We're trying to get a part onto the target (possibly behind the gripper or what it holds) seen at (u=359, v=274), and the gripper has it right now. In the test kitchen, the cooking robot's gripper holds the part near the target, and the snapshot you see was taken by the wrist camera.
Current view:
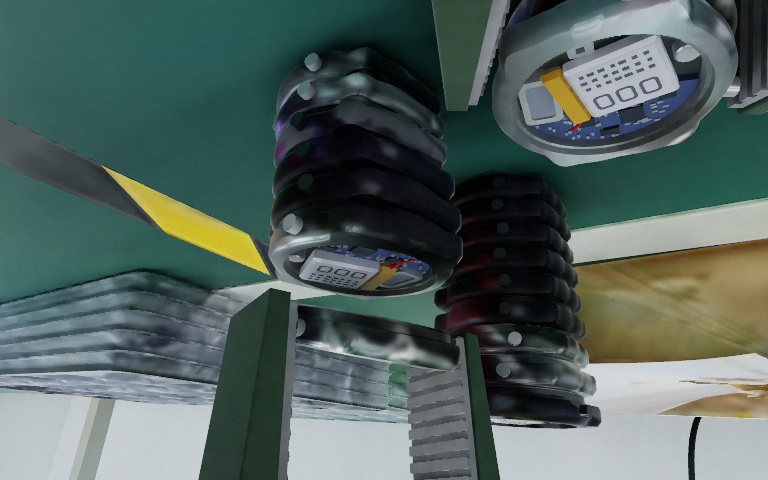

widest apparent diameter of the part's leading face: 166 px
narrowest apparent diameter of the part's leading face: 8 px
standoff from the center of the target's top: 8 mm
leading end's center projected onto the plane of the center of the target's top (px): [371, 288]
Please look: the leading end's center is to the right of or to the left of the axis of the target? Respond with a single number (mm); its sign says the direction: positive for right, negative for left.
4
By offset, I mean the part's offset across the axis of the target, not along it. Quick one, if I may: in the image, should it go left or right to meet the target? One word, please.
left
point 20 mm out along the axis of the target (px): [351, 356]
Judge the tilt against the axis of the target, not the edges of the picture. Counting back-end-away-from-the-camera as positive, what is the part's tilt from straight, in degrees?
11 degrees
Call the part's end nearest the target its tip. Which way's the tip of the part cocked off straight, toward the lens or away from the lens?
Toward
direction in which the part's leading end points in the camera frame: [0.18, -0.96, 0.20]
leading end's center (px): [369, 318]
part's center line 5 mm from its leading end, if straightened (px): [367, 337]
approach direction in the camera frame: [0.07, -0.92, 0.38]
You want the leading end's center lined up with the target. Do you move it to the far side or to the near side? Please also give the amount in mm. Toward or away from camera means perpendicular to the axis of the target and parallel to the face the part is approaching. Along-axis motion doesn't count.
near side, 11 mm
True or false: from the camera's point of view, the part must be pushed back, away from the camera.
False
